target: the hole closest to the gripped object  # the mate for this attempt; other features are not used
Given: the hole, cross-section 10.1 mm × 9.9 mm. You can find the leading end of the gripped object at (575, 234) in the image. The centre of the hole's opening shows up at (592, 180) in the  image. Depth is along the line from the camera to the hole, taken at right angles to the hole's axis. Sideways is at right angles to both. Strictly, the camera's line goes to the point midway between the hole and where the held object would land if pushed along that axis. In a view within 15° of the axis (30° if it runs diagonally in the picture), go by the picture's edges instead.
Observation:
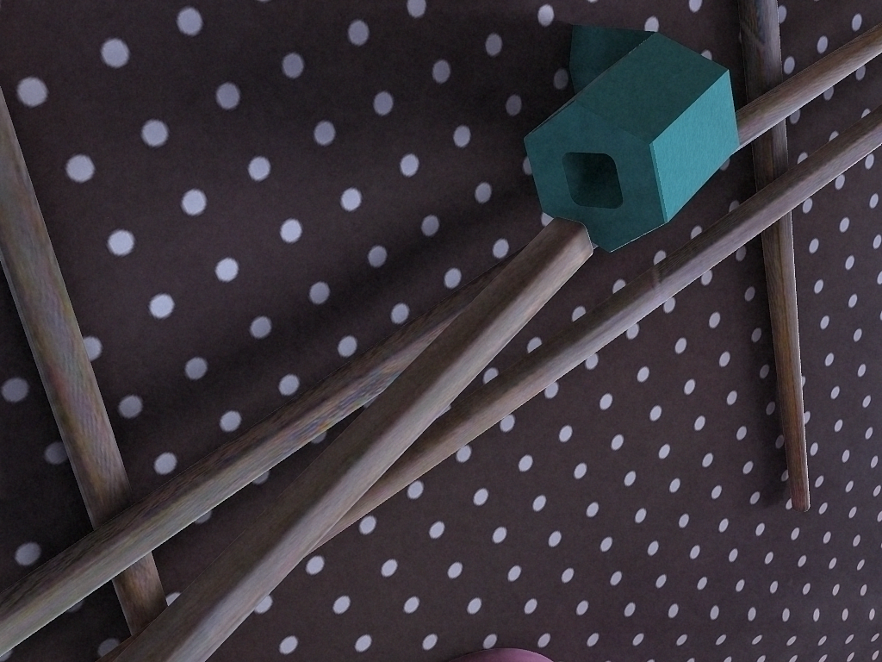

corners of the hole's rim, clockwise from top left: (559, 151), (613, 153), (625, 209), (572, 205)
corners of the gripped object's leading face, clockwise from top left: (553, 213), (586, 221), (596, 254), (564, 245)
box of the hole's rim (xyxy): [559, 151, 625, 209]
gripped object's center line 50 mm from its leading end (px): (350, 462)
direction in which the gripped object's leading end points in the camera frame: [0.65, -0.65, 0.40]
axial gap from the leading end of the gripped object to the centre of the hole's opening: 11 mm
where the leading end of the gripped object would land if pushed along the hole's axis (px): (612, 198)
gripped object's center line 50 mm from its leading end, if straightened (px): (363, 440)
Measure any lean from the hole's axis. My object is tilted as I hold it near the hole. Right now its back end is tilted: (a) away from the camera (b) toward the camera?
a
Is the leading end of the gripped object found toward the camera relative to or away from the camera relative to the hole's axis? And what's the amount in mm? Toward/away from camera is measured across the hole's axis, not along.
0 mm
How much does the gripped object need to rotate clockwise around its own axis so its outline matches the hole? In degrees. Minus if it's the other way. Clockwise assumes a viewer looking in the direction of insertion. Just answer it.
-3
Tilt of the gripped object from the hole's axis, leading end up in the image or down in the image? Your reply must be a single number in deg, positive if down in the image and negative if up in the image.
-1
